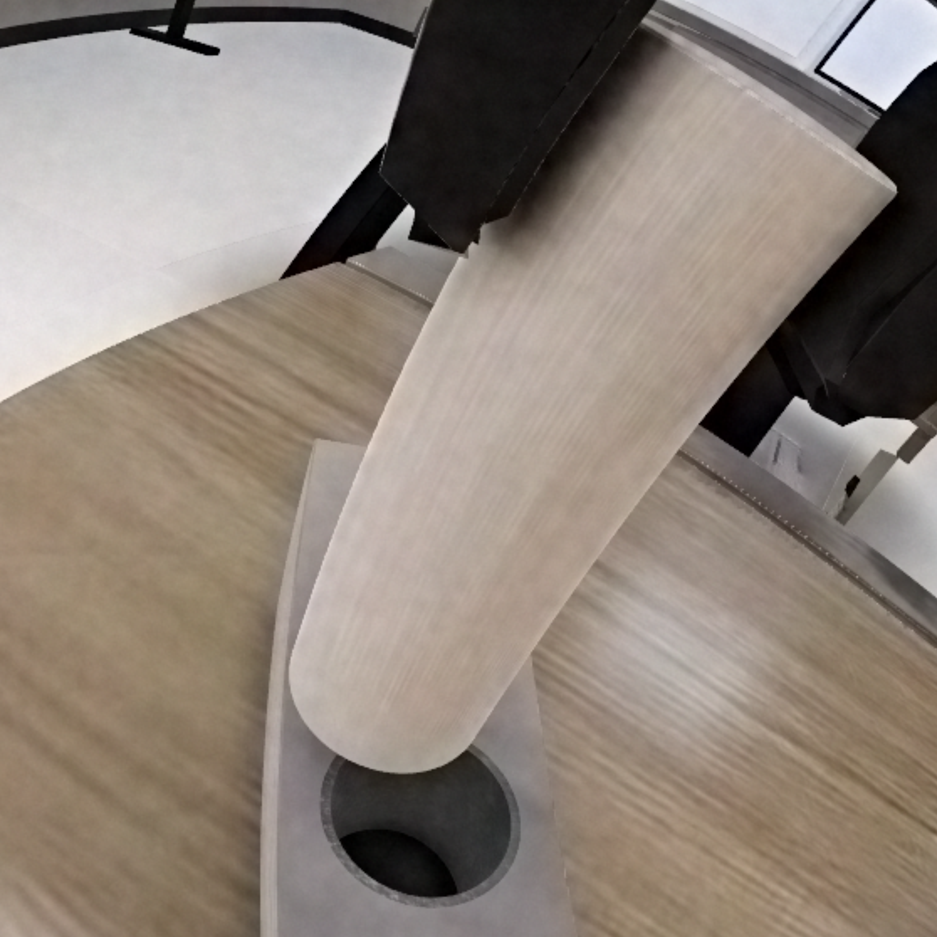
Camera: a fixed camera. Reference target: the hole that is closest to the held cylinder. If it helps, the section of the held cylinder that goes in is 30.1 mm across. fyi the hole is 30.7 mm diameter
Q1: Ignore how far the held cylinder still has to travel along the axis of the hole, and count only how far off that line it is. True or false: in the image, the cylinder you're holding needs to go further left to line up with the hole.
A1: False
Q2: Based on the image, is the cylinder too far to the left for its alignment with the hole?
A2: Yes
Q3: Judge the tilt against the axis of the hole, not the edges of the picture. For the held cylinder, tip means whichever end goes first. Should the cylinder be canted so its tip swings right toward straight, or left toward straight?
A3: Right
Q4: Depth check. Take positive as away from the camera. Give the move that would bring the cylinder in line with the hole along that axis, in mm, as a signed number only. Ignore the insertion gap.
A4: -4
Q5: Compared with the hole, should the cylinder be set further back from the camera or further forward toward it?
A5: Further forward
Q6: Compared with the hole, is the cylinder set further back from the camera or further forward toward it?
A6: Further back
